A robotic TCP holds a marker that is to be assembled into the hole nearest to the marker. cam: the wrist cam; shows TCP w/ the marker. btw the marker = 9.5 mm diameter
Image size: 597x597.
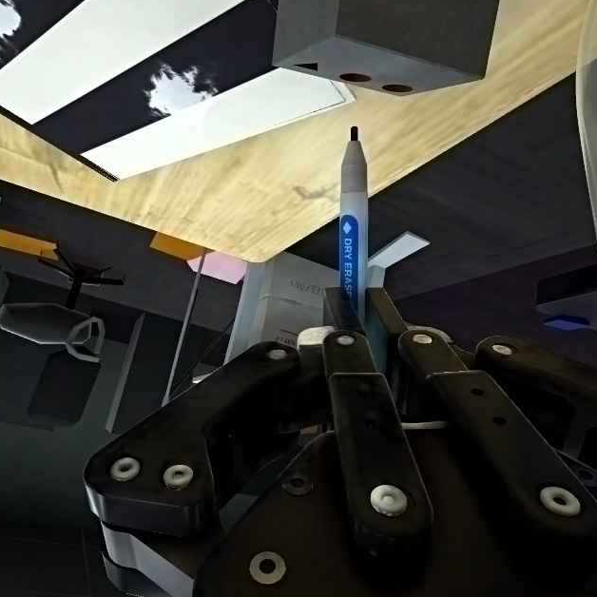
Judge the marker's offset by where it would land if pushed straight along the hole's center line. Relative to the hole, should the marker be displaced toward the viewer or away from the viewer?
Away from the viewer

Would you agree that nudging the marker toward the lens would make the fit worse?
Yes

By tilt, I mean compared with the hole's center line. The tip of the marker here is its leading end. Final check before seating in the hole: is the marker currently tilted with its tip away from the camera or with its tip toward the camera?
It is tilted with its tip 4° away from the camera.

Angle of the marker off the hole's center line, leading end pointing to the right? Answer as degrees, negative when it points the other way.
-8
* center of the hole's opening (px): (355, 77)
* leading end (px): (354, 126)
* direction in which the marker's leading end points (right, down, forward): [-0.02, -0.99, -0.12]
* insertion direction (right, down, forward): [0.11, -0.97, -0.21]
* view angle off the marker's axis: 77°
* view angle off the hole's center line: 76°

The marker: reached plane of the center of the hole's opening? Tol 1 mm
no
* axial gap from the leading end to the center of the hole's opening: 1.6 cm
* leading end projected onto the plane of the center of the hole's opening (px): (361, 76)
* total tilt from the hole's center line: 9°
